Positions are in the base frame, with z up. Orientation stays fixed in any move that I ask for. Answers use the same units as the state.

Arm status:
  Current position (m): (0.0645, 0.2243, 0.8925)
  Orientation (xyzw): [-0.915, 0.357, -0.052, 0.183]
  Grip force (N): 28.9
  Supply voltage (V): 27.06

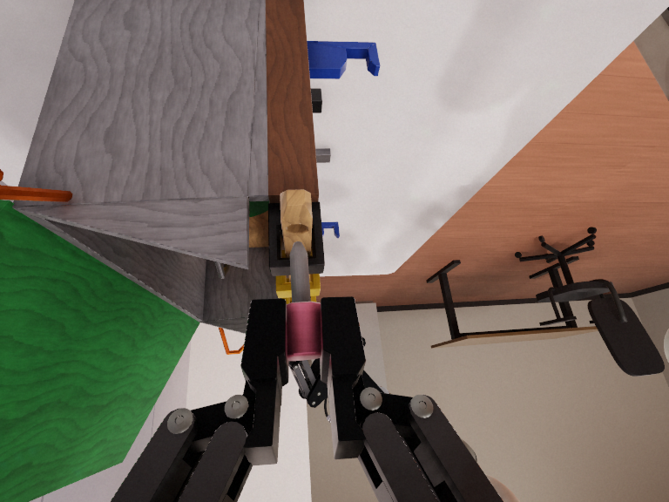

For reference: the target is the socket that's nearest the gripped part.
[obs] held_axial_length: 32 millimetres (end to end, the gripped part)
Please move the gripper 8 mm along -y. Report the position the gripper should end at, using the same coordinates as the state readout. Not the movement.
(0.0645, 0.2163, 0.8925)
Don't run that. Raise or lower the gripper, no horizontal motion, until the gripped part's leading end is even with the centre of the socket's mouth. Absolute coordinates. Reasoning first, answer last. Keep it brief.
Now at (0.0645, 0.2243, 0.8925)
Move by (0.0000, 0.0000, -0.0054)
x: 0.0645 + 0.0000 = 0.0645
y: 0.2243 + 0.0000 = 0.2243
z: 0.8925 - 0.0054 = 0.8871
Final answer: (0.0645, 0.2243, 0.8871)
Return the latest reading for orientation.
[-0.915, 0.357, -0.052, 0.183]
